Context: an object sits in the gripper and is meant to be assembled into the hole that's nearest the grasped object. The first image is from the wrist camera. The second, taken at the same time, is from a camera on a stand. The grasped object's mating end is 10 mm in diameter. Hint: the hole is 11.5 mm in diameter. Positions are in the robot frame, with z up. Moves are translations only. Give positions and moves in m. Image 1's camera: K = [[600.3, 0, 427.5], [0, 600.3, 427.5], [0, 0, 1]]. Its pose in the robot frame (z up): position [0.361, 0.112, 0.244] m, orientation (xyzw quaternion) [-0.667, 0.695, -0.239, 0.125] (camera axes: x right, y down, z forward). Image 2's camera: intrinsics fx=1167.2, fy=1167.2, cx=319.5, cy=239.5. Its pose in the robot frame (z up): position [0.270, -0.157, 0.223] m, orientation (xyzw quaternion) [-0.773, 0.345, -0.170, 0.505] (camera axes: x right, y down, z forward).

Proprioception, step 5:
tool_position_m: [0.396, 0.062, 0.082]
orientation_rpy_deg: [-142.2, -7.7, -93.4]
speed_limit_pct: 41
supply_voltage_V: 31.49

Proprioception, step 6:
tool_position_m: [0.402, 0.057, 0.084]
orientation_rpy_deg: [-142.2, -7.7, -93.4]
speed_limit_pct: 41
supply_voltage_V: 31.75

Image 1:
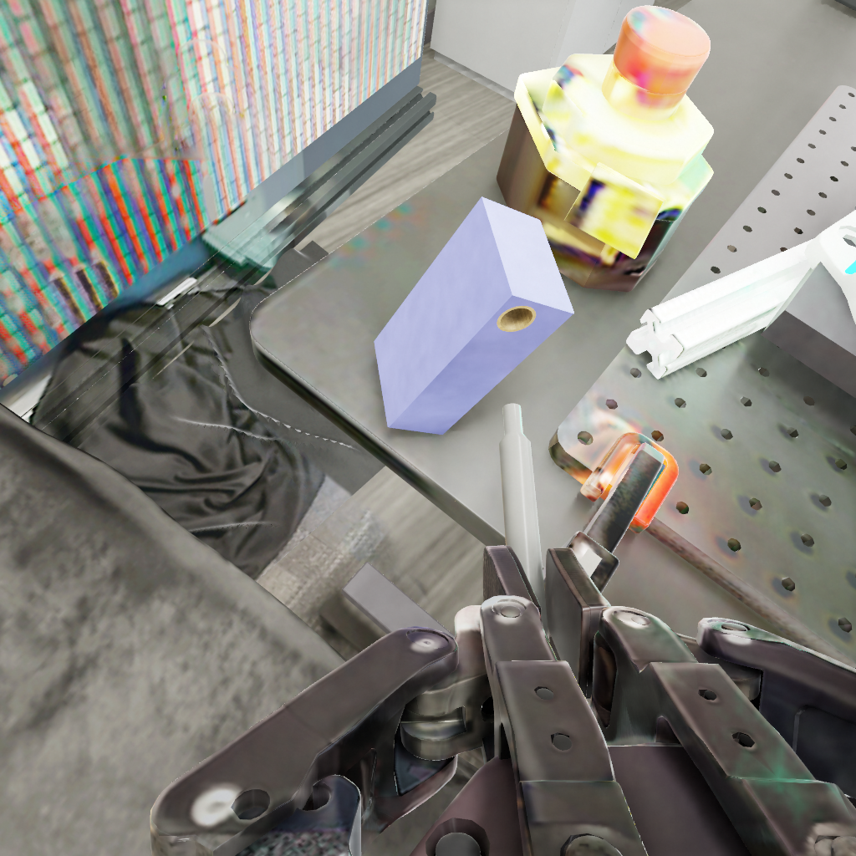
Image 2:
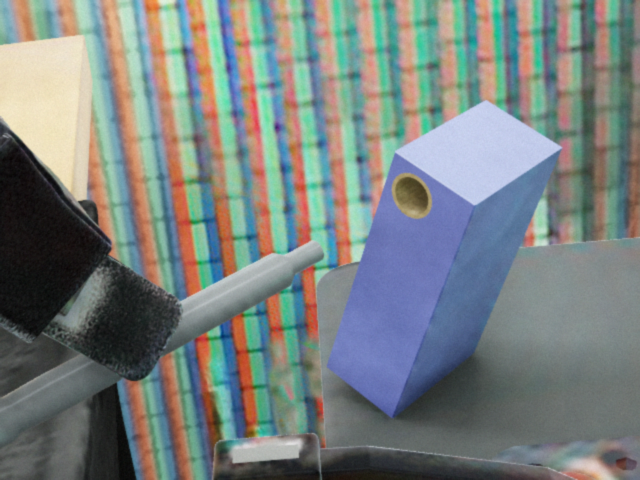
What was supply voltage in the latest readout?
31.75 V

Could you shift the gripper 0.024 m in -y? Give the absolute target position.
[0.402, 0.033, 0.084]

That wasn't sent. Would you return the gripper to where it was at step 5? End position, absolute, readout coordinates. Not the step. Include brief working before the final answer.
Now at [0.402, 0.057, 0.084]
Move by [-0.006, 0.005, -0.002]
x: 0.402 - 0.006 = 0.396
y: 0.057 + 0.005 = 0.062
z: 0.084 - 0.002 = 0.082
Final answer: [0.396, 0.062, 0.082]

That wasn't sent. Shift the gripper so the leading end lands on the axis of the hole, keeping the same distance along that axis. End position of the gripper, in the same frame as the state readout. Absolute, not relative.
[0.403, 0.049, 0.089]
